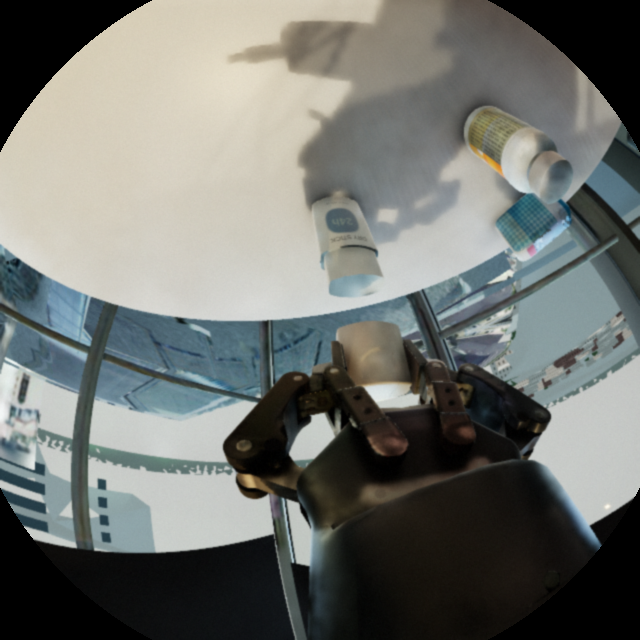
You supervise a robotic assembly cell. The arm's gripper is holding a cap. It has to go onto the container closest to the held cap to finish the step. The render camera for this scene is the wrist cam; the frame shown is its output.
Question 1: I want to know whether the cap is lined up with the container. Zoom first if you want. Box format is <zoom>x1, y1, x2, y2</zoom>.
<zoom>260, 210, 450, 400</zoom>
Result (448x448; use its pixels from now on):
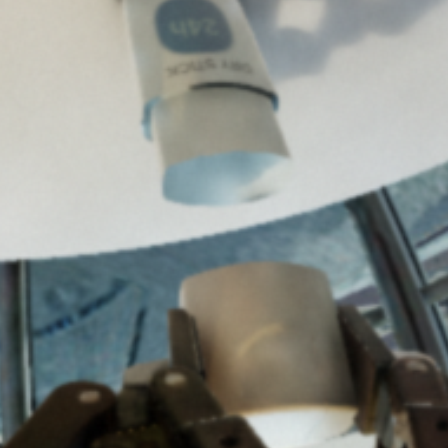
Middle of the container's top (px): (228, 180)
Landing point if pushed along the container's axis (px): (235, 218)
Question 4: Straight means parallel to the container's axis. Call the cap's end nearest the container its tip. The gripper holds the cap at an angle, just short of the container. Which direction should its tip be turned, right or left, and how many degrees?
Left, 3 degrees
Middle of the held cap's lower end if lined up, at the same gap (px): (248, 258)
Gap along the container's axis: 27 mm
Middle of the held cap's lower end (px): (253, 291)
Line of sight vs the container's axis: 52°
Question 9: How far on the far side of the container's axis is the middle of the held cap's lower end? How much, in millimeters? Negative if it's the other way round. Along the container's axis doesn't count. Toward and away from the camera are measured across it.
20
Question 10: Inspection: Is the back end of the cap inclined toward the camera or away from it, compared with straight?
The back end is inclined 7° toward the camera.
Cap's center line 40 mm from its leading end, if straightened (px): (281, 417)
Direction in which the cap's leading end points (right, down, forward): [-0.03, -0.79, 0.61]
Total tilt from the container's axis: 8°
